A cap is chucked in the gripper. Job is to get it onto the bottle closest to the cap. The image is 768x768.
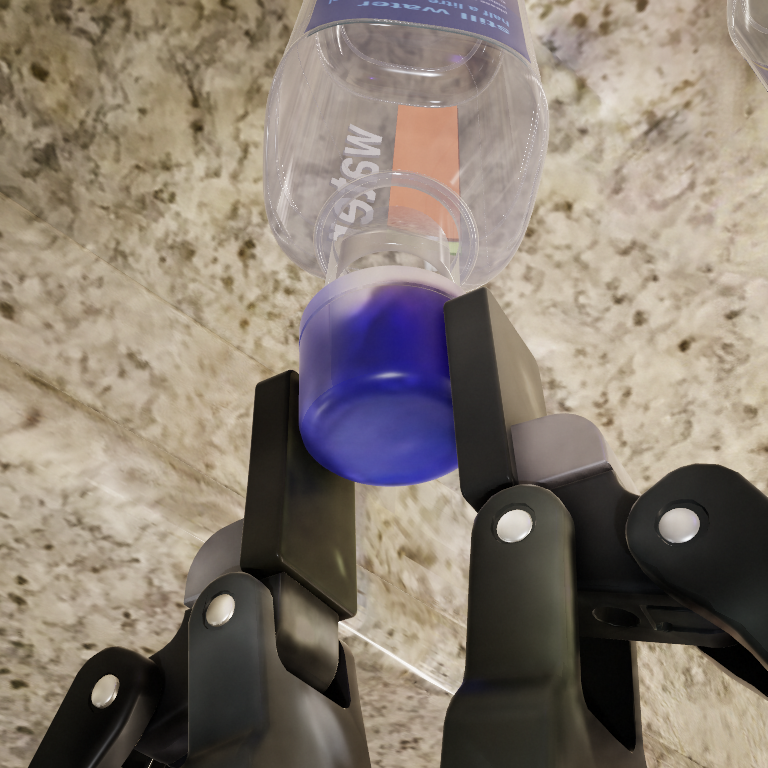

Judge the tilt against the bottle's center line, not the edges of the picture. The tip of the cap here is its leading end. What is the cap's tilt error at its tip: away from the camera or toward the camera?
The tip is off by 9° toward the camera.
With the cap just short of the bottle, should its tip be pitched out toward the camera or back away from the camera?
Back away from the camera
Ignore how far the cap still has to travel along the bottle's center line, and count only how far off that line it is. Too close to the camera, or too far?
Too close.
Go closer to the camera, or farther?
Farther.
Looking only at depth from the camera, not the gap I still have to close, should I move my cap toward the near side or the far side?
Toward the far side.
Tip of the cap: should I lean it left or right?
Right.
